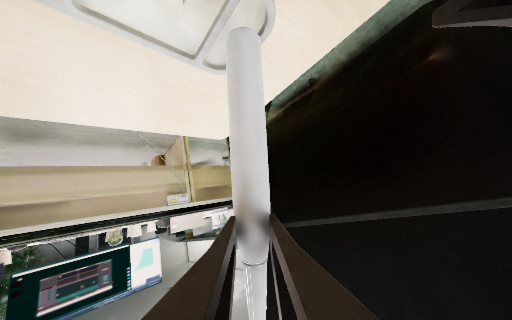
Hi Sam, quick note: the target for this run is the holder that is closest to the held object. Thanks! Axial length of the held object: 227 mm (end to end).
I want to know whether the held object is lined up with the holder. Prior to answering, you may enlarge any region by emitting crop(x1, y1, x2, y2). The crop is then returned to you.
crop(160, 0, 390, 230)
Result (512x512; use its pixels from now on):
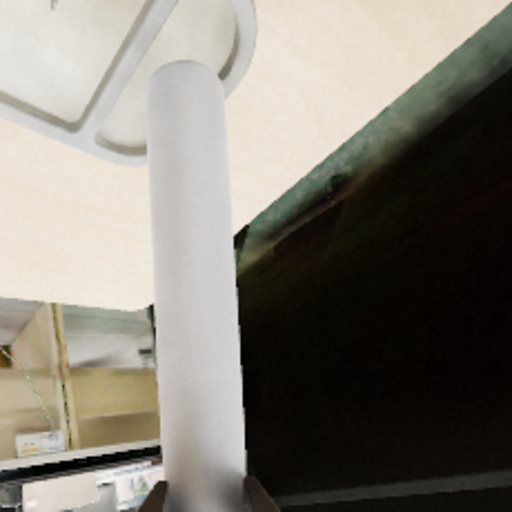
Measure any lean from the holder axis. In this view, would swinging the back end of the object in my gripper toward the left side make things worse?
Yes
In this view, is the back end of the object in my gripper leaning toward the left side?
Yes
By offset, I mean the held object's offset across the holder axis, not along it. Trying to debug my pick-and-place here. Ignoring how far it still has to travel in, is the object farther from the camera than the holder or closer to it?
Closer
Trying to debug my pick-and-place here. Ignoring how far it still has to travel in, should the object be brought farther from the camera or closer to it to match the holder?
Farther
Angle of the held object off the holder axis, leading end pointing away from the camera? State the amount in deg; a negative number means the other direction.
-9.4
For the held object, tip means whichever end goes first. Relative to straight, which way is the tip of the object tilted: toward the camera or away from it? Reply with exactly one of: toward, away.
toward
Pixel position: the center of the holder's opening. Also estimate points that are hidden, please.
[169, 93]
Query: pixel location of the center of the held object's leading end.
[184, 90]
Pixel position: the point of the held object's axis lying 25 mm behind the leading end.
[188, 165]
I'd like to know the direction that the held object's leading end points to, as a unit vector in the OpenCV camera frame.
[-0.06, -0.99, 0.09]
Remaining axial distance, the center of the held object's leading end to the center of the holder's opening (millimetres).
15 mm
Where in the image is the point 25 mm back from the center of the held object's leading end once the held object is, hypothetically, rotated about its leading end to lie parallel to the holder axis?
[201, 153]
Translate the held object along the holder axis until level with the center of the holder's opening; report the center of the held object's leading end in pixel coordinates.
[175, 56]
